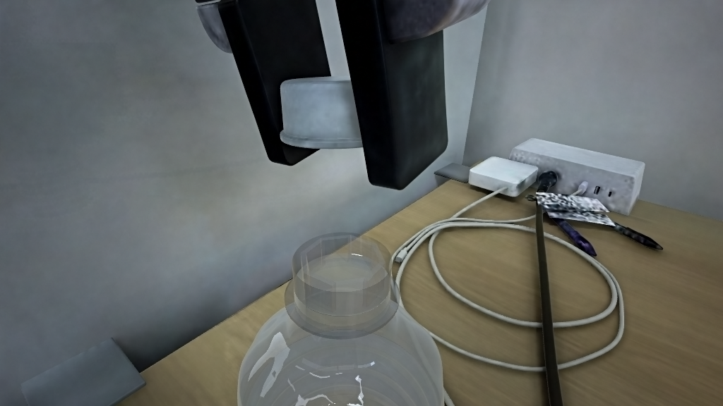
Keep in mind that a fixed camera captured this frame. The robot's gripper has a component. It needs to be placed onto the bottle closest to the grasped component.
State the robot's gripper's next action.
Tilt the component's tail end 3° right and 6° towards the camera, pivoting on its leading end. Move the component 4.5 mm towards the camera. Then guide it straight on.
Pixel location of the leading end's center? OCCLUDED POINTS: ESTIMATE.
[345, 134]
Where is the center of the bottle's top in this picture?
[342, 257]
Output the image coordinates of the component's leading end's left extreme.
[281, 137]
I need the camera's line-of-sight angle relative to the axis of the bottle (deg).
54°
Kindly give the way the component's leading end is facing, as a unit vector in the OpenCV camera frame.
[0.04, 0.93, 0.36]
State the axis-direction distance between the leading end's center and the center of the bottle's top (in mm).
30.7 mm
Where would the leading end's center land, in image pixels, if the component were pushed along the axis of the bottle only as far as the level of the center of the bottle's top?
[345, 247]
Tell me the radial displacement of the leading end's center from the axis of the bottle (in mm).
4.6 mm
